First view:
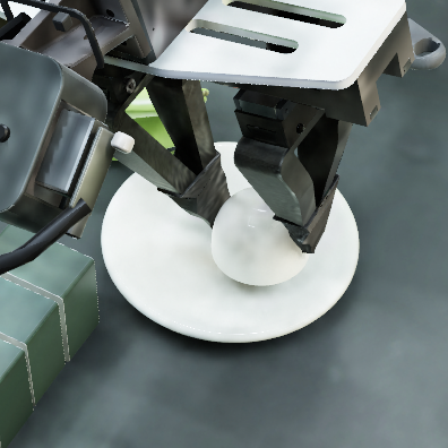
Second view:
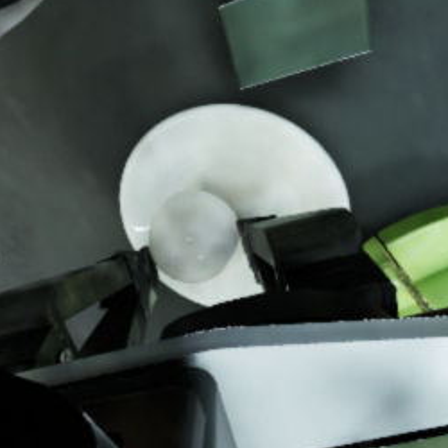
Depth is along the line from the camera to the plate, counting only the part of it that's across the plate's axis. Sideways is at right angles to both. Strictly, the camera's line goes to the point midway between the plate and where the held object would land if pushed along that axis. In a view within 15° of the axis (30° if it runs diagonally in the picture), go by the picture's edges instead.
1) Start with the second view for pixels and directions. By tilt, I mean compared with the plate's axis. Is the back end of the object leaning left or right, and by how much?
Right, 2°

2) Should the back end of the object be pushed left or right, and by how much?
Left, 2°

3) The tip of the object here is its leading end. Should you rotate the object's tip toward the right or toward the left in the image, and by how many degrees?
Toward the right, 2°

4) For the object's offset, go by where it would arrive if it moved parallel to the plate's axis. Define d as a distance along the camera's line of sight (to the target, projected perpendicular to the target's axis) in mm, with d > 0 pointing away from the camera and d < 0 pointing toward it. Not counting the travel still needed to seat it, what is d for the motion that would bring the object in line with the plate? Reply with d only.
-7

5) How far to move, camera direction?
7 mm toward the camera.

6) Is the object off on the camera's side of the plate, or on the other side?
the other side

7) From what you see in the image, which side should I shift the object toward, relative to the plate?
The right
